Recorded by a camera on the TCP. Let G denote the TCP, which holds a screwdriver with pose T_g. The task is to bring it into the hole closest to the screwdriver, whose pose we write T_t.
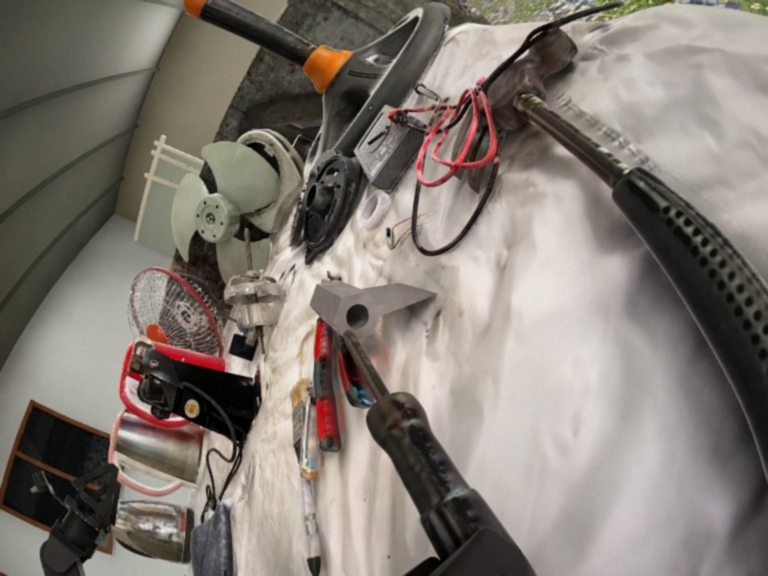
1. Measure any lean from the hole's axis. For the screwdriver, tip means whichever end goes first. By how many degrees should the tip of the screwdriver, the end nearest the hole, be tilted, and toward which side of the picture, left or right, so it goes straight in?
2° to the left
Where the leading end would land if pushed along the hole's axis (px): (342, 328)
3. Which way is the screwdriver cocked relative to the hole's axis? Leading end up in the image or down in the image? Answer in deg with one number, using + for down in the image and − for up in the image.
-20
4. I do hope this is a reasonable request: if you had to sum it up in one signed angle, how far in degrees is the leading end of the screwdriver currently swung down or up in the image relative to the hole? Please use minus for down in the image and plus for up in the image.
+20°
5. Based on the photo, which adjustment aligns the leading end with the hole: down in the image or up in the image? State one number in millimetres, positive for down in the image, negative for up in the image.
-4.8
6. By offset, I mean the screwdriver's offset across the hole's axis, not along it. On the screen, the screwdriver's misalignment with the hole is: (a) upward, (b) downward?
(b) downward
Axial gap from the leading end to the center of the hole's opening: 5.1 mm
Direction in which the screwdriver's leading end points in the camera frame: [-0.40, -0.49, 0.78]
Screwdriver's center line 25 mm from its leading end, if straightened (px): (367, 347)
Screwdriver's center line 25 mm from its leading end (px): (364, 365)
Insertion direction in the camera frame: [-0.45, -0.15, 0.88]
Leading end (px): (345, 330)
